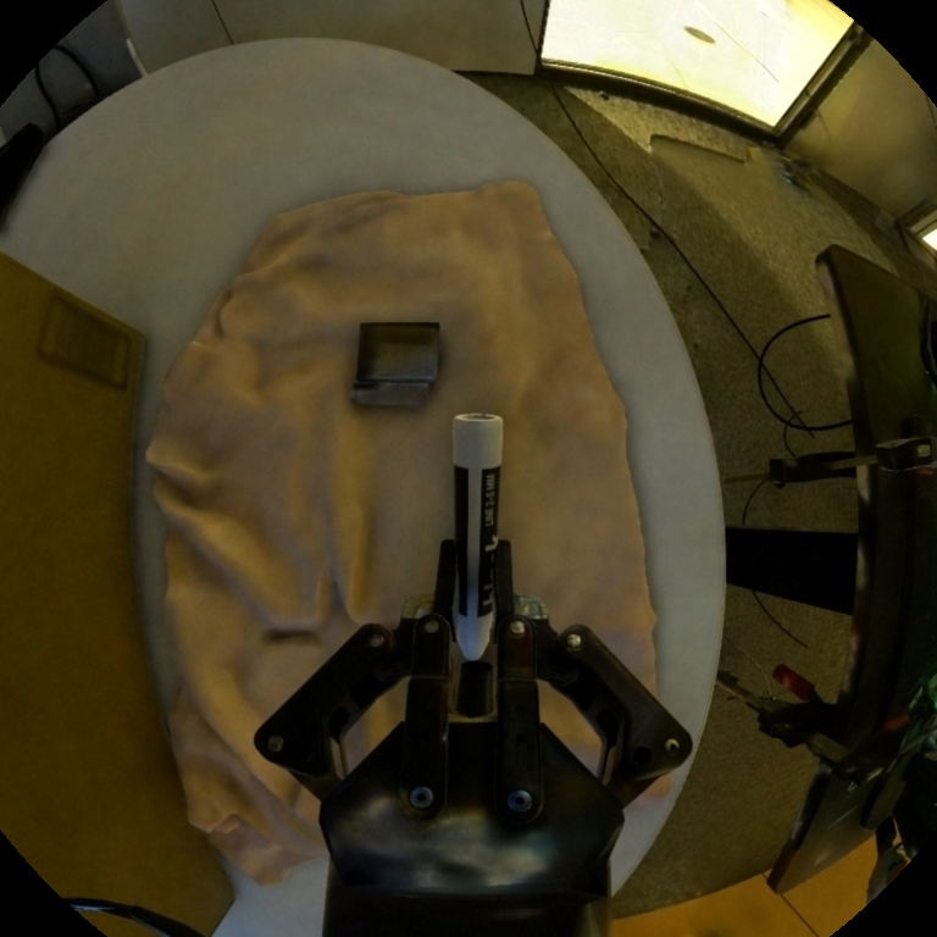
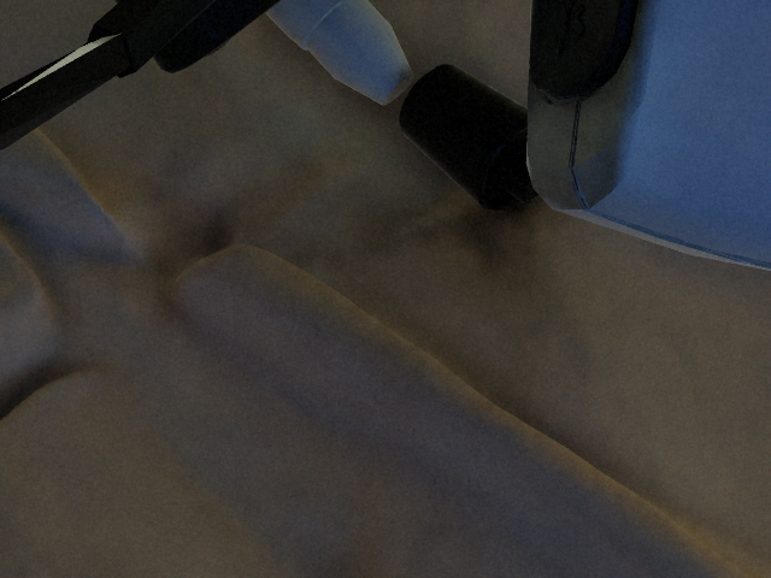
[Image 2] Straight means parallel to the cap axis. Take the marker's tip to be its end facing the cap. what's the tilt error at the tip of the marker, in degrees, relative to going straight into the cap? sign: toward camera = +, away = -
-20°

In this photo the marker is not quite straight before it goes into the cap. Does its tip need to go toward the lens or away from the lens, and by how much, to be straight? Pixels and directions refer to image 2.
Toward the lens, 20°

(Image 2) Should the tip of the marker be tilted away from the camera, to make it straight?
No

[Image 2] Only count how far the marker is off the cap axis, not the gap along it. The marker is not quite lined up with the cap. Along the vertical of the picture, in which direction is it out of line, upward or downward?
Downward

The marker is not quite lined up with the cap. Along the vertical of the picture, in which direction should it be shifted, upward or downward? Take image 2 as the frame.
Upward

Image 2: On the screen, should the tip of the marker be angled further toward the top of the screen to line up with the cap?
Yes

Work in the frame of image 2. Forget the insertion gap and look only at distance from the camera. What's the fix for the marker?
Move it away from the camera.

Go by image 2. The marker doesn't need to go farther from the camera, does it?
Yes, it does.
